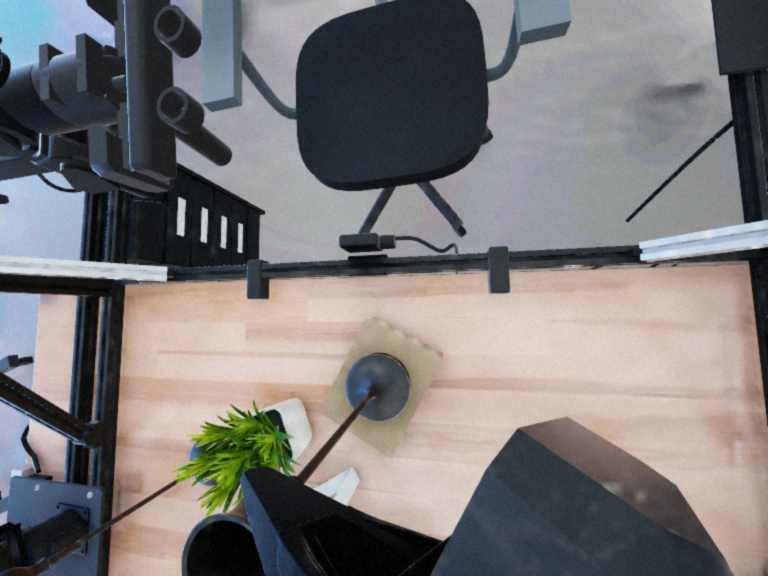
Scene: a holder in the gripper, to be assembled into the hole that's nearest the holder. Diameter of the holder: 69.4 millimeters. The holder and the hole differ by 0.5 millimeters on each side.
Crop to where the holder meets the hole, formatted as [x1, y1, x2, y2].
[230, 270, 440, 480]
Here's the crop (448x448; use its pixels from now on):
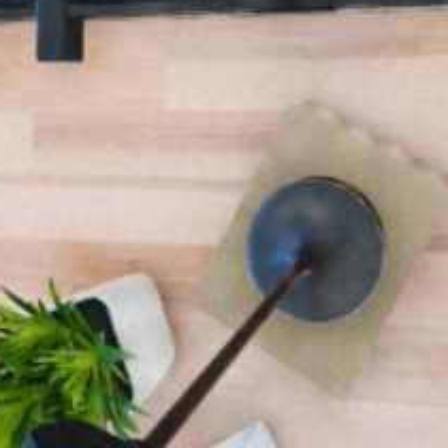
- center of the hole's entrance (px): (321, 241)
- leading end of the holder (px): (314, 249)
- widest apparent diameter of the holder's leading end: 143 px
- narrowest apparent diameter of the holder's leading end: 133 px
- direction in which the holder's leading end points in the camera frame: [0.18, 0.07, 0.98]

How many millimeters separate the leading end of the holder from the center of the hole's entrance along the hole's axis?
Unclear from this far: probably 5 to 43 mm. A closer look would settle it.
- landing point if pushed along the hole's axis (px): (327, 235)

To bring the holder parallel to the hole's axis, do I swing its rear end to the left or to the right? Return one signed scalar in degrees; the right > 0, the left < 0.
-1

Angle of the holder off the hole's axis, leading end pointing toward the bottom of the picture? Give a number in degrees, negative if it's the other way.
0

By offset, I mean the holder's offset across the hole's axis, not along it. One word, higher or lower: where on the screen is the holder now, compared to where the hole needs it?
higher

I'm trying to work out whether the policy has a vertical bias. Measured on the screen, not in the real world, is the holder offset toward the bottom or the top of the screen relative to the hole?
Top
